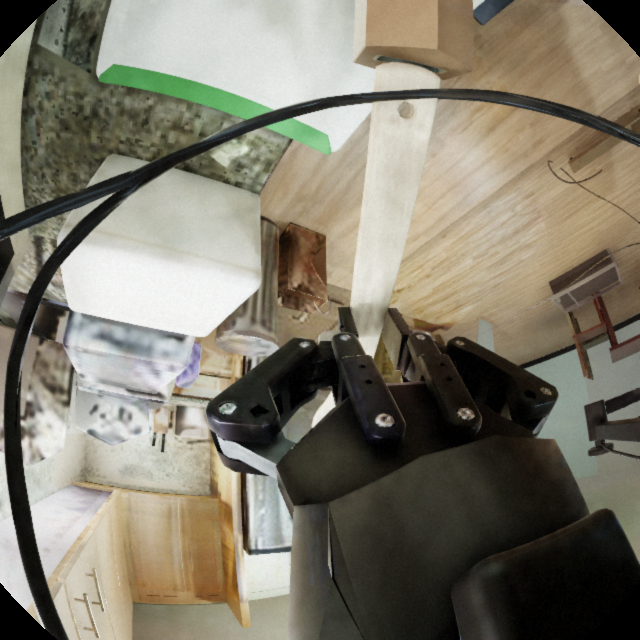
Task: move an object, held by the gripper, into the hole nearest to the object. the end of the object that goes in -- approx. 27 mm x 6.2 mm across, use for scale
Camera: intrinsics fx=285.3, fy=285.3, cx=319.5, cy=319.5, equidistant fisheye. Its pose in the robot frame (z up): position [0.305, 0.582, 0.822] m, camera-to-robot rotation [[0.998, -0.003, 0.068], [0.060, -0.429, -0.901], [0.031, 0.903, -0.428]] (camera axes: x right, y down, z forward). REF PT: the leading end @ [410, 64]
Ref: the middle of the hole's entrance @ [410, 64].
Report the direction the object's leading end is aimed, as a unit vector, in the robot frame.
[0.01, 0.93, -0.38]

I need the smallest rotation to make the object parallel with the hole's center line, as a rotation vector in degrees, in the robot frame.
[-8, 0, 0]

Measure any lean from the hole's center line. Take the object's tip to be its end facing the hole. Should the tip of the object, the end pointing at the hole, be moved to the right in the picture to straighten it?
No

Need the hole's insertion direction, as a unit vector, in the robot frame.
[0.00, 0.87, -0.50]

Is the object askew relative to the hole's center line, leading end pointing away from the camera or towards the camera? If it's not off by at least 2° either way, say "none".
towards

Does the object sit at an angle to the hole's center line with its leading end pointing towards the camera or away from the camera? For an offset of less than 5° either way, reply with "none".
towards

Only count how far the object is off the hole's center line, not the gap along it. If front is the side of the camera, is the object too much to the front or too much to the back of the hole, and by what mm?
Too much to the front, 5.7 mm.

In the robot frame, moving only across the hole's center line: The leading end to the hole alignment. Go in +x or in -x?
+x

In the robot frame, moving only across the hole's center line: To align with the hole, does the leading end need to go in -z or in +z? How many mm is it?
-z, 4.6 mm

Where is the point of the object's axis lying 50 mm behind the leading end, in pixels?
[396, 173]

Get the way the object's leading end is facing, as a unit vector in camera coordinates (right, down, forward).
[0.05, -0.74, -0.67]

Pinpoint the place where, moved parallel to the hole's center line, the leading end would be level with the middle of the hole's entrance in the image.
[410, 60]
